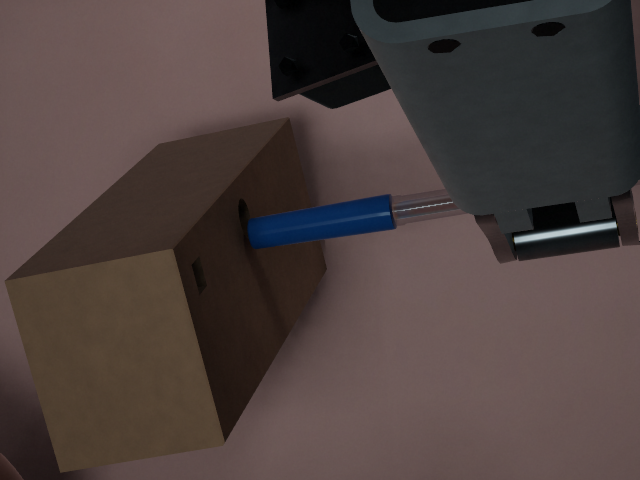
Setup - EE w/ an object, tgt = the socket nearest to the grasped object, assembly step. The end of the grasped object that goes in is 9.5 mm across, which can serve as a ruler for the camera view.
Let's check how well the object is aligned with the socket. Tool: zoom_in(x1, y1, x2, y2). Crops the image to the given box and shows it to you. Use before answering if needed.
zoom_in(210, 170, 370, 330)
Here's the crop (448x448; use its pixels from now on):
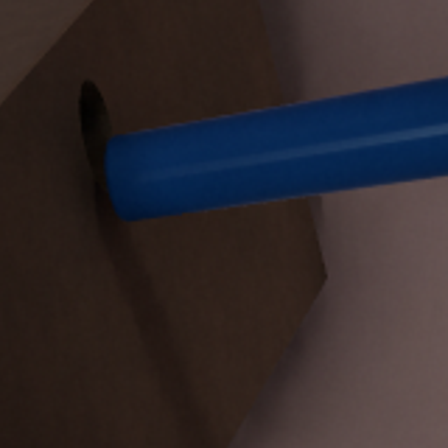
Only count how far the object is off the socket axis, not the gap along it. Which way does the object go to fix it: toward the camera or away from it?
Away from the camera, 4.8 mm.
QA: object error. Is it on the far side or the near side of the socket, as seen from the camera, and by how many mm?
Near side, 4.8 mm
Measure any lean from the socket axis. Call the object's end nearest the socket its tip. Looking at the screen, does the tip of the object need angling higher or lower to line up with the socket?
Lower
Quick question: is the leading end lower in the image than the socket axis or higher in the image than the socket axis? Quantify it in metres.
Lower, 0.0046 m
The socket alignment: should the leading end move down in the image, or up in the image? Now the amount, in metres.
Up, 0.0046 m
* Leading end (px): (114, 179)
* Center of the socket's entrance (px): (98, 135)
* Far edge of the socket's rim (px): (113, 133)
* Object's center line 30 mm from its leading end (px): (405, 132)
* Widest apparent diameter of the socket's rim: 115 px
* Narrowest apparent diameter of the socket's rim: 30 px
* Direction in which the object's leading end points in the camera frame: [-0.96, 0.15, 0.22]
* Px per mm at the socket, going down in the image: 9.9
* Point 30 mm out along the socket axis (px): (384, 80)
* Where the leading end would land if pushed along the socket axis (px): (94, 183)
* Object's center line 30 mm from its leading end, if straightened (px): (403, 124)
